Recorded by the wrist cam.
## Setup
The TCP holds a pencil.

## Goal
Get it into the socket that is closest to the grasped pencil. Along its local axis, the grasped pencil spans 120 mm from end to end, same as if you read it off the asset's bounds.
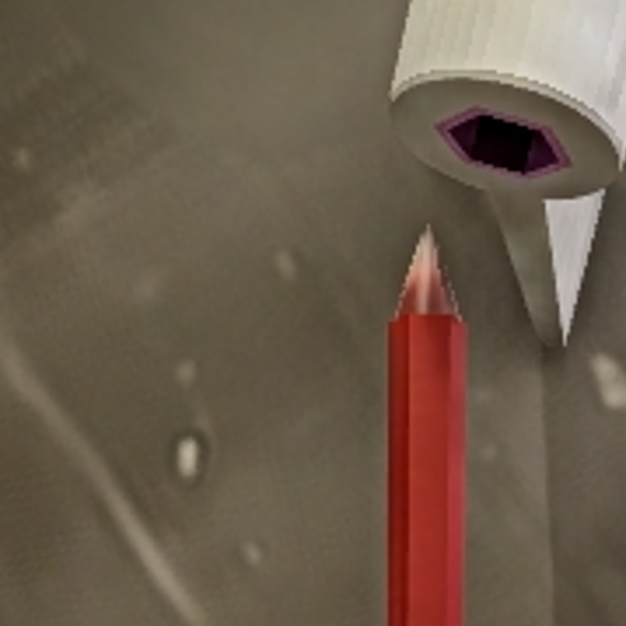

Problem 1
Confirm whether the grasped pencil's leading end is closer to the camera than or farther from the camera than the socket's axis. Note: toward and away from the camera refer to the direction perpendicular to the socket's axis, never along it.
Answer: Farther
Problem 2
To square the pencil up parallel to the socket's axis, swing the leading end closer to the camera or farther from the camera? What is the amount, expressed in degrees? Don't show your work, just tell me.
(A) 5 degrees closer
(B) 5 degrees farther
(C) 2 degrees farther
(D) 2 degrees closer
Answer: D
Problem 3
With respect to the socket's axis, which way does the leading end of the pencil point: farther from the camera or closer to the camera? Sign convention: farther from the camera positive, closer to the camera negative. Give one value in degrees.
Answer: +2
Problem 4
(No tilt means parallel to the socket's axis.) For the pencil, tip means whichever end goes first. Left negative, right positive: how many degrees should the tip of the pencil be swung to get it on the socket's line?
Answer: 13°
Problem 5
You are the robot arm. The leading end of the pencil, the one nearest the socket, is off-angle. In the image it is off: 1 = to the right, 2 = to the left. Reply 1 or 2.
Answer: 2
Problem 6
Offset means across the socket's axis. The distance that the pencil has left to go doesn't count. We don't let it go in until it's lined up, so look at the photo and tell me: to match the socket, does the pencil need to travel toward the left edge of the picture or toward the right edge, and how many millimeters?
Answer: Toward the right edge, 5.3 mm
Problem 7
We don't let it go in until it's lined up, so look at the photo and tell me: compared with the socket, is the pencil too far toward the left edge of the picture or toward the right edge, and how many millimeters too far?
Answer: Toward the left edge, 5.3 mm
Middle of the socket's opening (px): (503, 145)
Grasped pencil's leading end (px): (428, 224)
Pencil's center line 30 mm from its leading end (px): (425, 514)
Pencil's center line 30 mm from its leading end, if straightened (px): (362, 506)
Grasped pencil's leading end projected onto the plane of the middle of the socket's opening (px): (434, 198)
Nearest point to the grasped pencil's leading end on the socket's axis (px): (496, 176)
